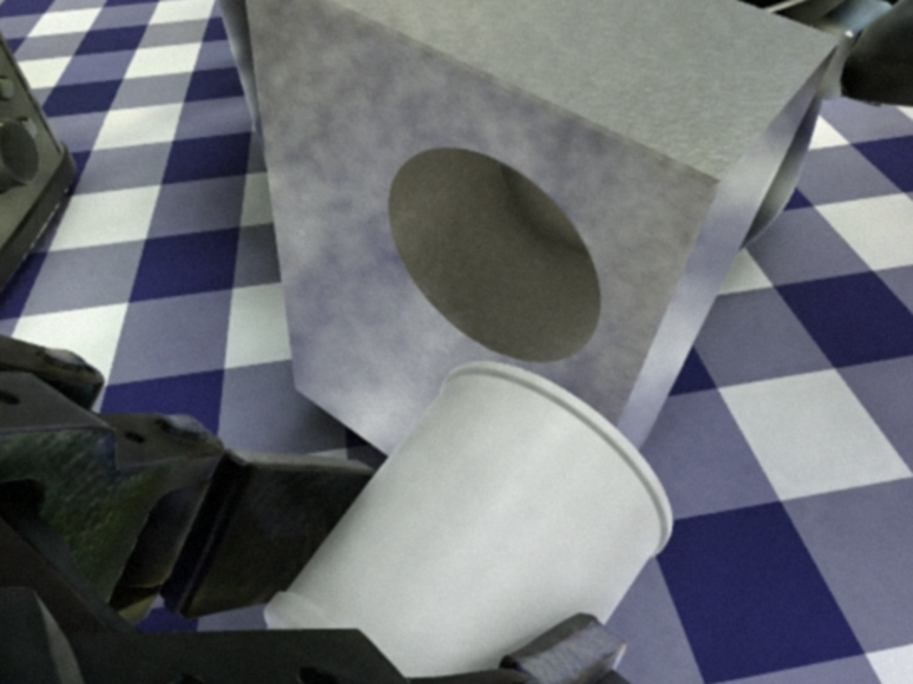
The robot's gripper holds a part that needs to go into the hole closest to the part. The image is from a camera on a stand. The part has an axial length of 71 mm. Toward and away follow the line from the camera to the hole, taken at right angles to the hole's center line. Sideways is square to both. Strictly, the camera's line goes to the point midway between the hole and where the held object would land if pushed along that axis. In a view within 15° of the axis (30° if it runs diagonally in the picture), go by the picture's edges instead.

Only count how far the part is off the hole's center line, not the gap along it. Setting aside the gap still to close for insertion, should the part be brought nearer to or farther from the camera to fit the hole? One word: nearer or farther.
nearer
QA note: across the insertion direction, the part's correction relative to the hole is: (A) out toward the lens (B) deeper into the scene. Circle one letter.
A
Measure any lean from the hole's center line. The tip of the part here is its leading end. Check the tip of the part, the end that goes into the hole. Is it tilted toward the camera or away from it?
Toward the camera
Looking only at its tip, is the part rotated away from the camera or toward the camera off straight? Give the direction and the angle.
Toward the camera, 4°
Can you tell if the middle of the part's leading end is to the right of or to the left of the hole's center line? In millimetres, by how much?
33 mm right
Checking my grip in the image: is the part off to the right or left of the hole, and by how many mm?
Right, 33 mm
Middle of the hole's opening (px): x=486, y=261
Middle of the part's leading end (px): x=550, y=459
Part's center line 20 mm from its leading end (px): x=483, y=548
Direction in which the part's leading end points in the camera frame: [0.60, -0.60, 0.52]
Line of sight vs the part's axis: 63°
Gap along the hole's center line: 20 mm
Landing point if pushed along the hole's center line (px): x=604, y=388
